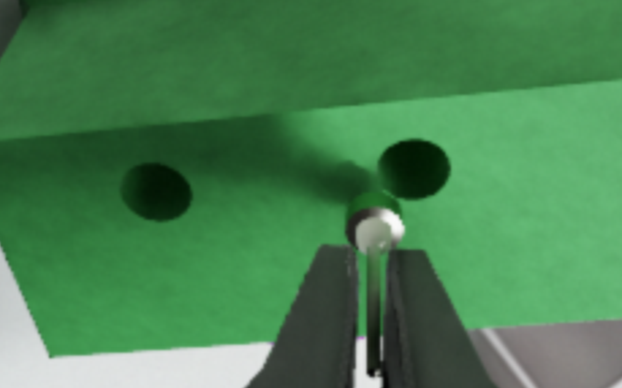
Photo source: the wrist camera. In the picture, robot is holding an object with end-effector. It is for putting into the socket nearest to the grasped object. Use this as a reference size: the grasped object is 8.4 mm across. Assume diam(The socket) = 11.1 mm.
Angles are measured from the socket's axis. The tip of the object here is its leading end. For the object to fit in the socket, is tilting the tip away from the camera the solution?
No
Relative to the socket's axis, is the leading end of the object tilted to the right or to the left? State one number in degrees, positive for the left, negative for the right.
-0.4
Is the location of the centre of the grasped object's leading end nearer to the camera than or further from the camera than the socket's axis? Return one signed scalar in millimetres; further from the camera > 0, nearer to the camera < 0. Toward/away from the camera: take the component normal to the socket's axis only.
+4
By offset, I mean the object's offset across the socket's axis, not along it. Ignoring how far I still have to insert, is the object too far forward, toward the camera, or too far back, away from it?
It's too far back.
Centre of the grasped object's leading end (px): (374, 215)
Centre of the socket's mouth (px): (413, 170)
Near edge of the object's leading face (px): (372, 191)
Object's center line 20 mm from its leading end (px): (374, 301)
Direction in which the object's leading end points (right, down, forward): [0.05, -0.61, 0.79]
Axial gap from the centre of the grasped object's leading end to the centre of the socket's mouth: 5 mm
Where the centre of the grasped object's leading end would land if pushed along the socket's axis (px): (373, 193)
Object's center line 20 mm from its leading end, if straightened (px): (375, 307)
